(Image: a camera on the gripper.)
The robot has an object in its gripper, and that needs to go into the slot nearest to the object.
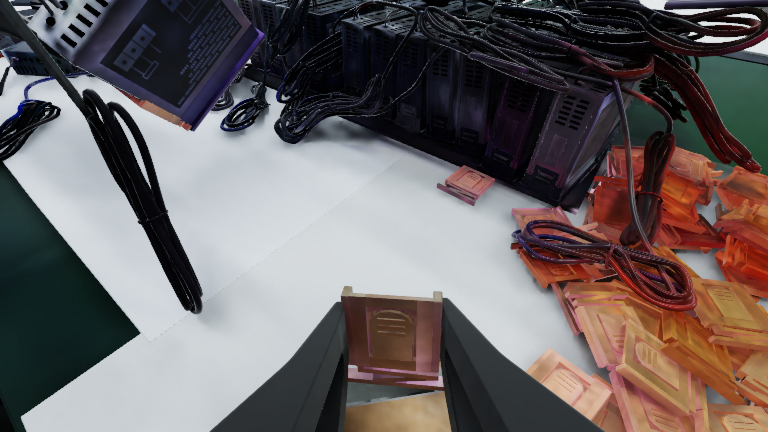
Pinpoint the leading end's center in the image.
(393, 380)
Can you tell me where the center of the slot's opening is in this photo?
(385, 387)
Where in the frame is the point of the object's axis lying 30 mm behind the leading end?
(391, 310)
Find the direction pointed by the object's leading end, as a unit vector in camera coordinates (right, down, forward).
[0.03, 0.90, 0.44]
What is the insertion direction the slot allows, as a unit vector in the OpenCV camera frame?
[0.04, 0.90, 0.44]
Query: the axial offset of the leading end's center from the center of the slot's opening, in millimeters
3.2 mm
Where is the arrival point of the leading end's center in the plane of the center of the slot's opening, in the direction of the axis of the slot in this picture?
(394, 387)
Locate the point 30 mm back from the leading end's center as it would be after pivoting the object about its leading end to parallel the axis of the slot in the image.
(391, 310)
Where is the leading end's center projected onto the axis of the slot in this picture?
(385, 380)
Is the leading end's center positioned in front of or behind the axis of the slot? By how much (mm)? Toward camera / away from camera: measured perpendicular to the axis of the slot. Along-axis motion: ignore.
In front, 0.3 mm
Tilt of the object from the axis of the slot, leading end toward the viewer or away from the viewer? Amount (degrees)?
0°
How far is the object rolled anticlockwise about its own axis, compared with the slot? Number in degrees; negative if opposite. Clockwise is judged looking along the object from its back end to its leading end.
-16
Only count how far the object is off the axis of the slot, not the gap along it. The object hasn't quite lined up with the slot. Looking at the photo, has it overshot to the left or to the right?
It has overshot to the right.
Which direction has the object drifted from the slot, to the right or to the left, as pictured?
It has drifted to the right.
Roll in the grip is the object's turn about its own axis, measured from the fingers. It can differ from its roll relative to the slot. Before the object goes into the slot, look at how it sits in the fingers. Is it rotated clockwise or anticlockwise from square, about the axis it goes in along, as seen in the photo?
It's rotated clockwise from square.
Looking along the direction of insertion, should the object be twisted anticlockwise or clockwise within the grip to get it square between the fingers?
anticlockwise
